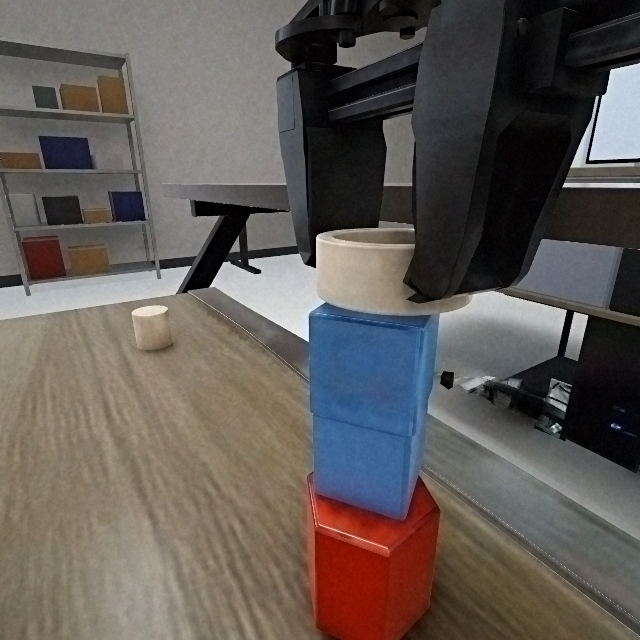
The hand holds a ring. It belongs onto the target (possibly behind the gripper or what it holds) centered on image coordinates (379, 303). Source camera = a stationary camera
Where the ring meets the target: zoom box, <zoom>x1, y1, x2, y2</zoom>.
<zoom>200, 130, 500, 430</zoom>
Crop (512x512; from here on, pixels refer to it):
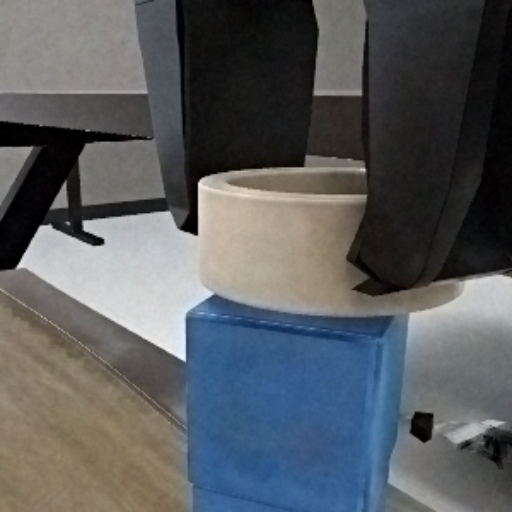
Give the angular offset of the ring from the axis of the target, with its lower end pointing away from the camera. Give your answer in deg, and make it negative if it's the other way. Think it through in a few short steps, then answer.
Lower end at [327, 278]
10 mm back along its center line: [330, 215]
If it were straight, that would be at [330, 215]
The difference has a component of 0.2 px away from the camera
At about 1.16 px/mm, that's 0.2 / 1.16 = 0.2 mm
Its top leans asin(0.2 / 10) = 1° that way, so its lower end points toward the camera
Answer: -1
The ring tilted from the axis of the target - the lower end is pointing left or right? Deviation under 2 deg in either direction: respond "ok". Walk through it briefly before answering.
Lower end at [327, 278]
10 mm back along its center line: [330, 215]
If it were straight, that would be at [330, 215]
The difference has a component of 0.0 px right
At about 6.63 px/mm, that's 0.0 / 6.63 = 0.0 mm
Its top leans asin(0.0 / 10) = 0° that way
Answer: ok
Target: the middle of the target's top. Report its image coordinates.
[306, 295]
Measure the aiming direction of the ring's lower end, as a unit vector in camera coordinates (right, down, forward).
[0.00, 0.95, 0.32]
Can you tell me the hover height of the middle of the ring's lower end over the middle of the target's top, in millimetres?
2.9 mm
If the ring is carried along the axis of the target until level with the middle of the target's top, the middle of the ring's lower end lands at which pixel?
[326, 296]
